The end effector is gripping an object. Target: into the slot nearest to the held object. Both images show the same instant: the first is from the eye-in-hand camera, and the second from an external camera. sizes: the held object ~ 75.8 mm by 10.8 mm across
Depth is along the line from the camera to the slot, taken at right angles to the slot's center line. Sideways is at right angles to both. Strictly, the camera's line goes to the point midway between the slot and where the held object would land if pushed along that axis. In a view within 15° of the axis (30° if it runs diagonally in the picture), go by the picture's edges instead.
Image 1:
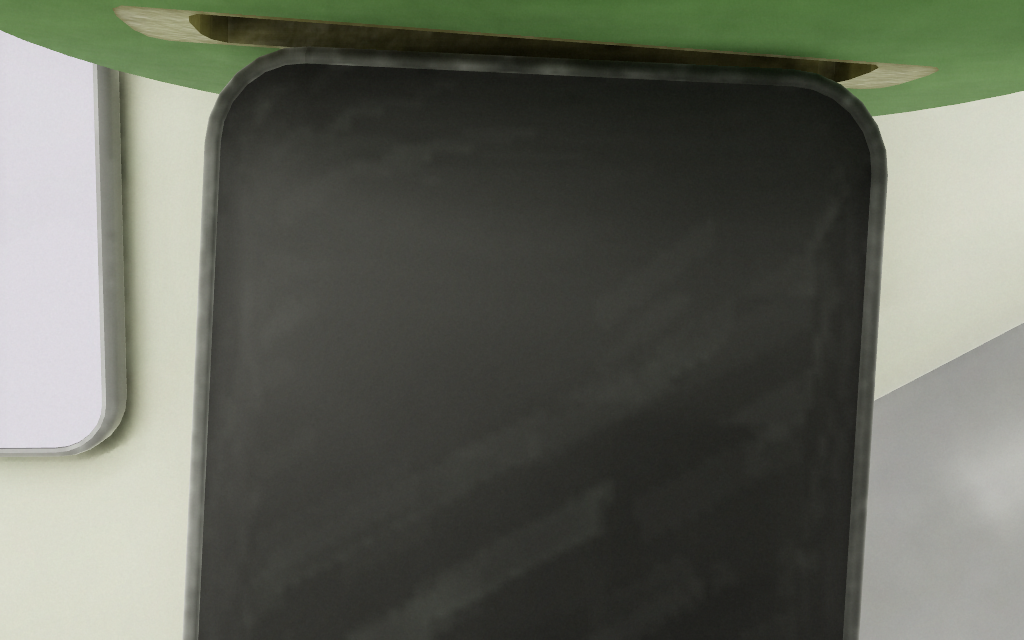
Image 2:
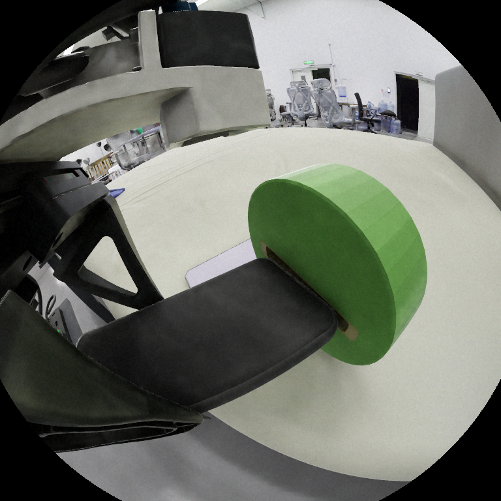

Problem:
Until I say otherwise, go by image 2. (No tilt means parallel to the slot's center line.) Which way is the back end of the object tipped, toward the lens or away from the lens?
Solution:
Toward the lens
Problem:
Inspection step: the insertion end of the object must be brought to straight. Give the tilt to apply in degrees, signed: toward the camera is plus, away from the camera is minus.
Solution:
3.0°
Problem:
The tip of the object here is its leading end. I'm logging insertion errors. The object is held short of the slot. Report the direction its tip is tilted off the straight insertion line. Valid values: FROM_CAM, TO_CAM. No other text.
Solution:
FROM_CAM
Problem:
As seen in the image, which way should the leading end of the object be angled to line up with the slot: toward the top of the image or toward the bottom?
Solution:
top
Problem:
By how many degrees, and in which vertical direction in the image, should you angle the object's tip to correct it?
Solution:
3.2° up
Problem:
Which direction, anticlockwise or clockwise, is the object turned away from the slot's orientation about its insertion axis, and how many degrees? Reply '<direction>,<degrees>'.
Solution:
anticlockwise,9.4
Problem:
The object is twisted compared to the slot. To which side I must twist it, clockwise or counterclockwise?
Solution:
Clockwise
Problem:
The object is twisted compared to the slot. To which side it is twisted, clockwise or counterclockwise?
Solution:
Counterclockwise
